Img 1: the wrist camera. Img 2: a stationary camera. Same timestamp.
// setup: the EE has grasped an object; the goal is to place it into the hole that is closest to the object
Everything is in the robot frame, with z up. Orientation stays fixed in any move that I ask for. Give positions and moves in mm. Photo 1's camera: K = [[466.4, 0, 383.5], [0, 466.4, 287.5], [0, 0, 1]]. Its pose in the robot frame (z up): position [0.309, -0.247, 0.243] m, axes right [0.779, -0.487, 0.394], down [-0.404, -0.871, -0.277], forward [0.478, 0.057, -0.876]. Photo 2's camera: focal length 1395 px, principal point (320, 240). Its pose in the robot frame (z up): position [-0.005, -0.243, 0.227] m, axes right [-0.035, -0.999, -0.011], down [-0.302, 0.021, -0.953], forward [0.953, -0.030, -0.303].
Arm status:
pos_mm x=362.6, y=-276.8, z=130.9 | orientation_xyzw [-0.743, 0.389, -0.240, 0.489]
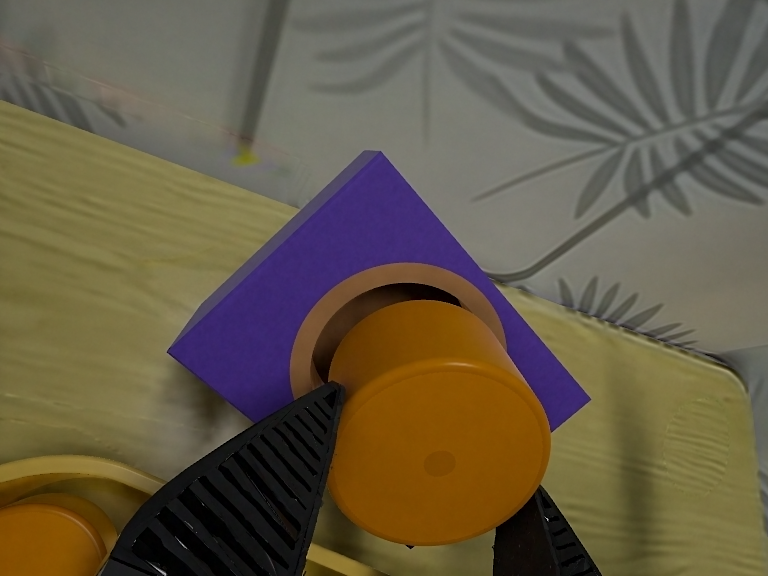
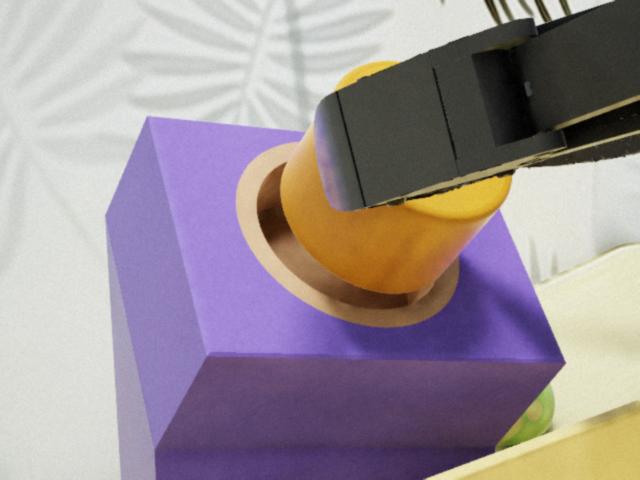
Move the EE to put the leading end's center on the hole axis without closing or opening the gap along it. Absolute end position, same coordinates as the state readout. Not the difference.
x=359.6, y=-273.8, z=130.6
